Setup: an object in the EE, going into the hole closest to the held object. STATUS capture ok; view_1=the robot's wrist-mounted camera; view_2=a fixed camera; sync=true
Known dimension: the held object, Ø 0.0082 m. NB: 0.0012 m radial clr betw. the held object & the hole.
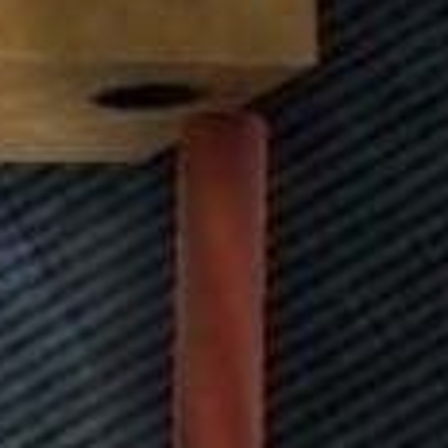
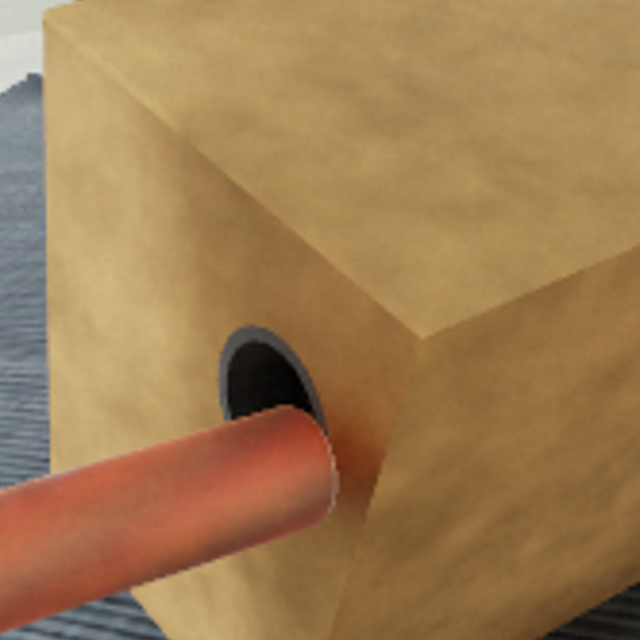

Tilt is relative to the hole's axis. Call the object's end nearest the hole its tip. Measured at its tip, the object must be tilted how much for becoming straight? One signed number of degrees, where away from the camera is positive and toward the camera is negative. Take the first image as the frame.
-5°

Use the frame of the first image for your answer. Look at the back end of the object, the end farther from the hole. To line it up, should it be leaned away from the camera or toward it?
Away

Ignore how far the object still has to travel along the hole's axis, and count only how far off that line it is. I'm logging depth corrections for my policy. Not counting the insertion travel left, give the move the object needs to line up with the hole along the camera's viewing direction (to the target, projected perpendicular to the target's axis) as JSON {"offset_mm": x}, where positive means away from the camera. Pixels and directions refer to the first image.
{"offset_mm": -0.6}

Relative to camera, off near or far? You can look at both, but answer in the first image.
Far

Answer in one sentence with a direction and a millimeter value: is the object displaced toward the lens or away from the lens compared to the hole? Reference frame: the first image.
It is displaced 0.6 mm away from the lens.

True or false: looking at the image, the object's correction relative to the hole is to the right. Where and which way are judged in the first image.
False

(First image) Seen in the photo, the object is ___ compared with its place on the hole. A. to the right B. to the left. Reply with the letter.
A

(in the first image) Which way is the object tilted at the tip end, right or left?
Right

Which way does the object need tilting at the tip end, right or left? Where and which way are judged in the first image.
Left
